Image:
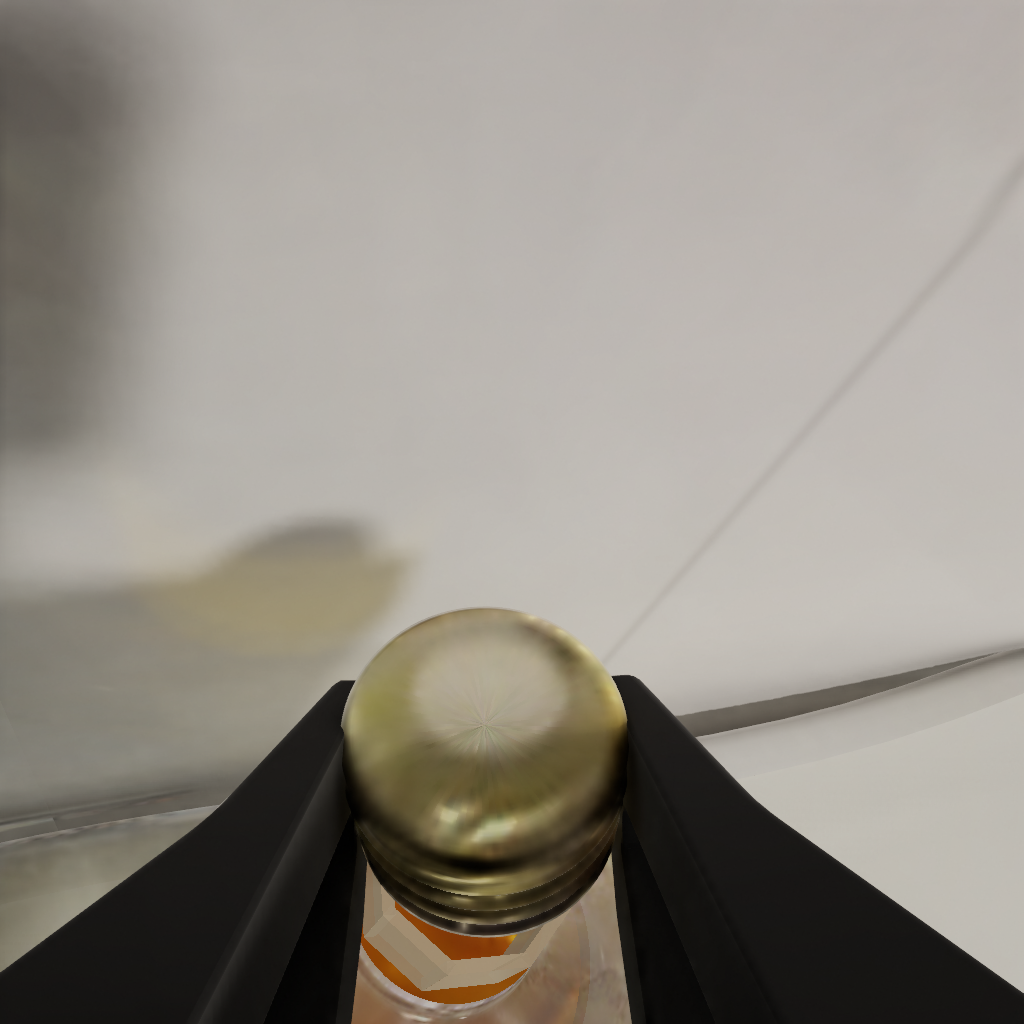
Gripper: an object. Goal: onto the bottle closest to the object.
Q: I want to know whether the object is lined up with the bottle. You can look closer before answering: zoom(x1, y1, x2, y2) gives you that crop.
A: zoom(250, 544, 730, 1024)
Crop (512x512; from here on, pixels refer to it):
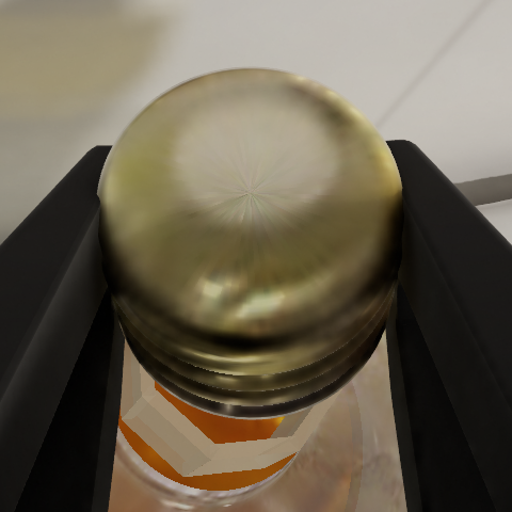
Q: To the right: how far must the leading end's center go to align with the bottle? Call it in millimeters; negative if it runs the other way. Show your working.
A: Leading end at (254, 273), bottle at (244, 342)
Gap along the axis ≈ 4.5 mm
Pushed straight on, it lands at (244, 284)
Its miss has a component of 1.5 px to the left
Scale that way ≈ 9.3 px/mm
Offset = 1.5 / 9.3 = 0.2 mm
Answer: 0.2
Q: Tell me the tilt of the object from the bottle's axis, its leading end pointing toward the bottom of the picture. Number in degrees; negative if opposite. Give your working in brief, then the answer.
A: Leading end at (254, 273)
10 mm back along its center line: (254, 234)
If it were straight, that would be at (279, 245)
The difference has a component of 9.2 px toward the top of the picture
At about 10.33 px/mm, that's 9.2 / 10.33 = 0.9 mm
Its rear end leans asin(0.9 / 10) = 5° that way, so its leading end points toward the bottom of the picture
Answer: 5
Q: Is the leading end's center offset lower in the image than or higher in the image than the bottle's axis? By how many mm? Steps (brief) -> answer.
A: Leading end at (254, 273), bottle at (244, 342)
Gap along the axis ≈ 4.5 mm
Pushed straight on, it lands at (244, 284)
Its miss has a component of 57.5 px toward the top of the picture
Scale that way ≈ 9.73 px/mm
Offset = 57.5 / 9.73 = 5.9 mm
Answer: Higher, 5.9 mm
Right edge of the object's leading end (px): (392, 271)
